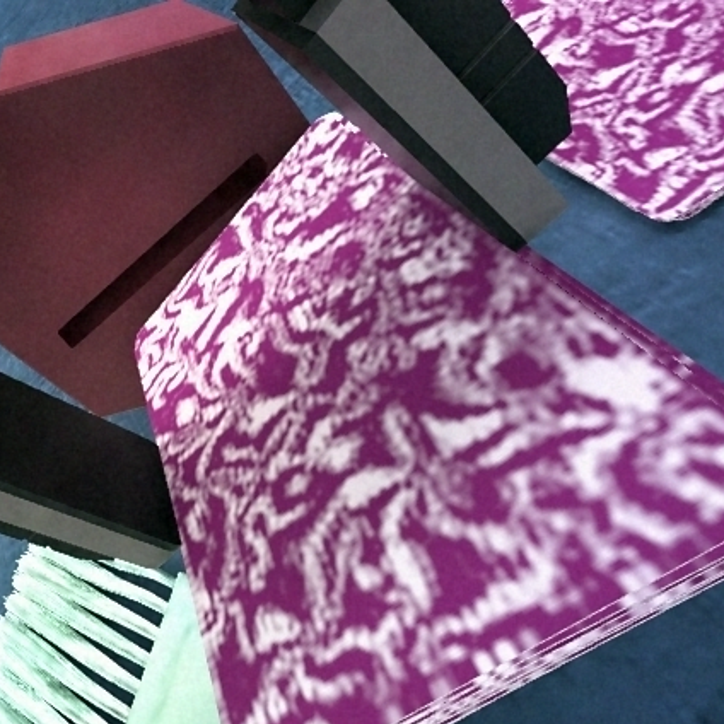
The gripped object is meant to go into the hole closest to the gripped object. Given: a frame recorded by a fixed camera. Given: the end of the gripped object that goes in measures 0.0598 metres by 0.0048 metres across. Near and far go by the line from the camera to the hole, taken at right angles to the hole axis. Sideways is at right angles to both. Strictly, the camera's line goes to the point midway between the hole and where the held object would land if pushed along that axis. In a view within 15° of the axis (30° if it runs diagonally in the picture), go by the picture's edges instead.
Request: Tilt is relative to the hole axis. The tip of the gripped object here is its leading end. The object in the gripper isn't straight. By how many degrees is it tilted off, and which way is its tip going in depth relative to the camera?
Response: 2.8°, tip toward the camera
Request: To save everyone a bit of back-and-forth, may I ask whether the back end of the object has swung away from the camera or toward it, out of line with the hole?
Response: Away
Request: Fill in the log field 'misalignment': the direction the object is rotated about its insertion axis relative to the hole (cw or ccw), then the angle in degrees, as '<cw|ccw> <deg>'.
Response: ccw 11.6
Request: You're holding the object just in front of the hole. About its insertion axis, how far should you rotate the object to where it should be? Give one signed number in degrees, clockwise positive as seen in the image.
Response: +11.6°
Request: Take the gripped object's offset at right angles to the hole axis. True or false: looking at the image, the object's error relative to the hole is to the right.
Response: True
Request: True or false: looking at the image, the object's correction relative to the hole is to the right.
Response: False
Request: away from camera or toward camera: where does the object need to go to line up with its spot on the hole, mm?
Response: away from camera, 4 mm
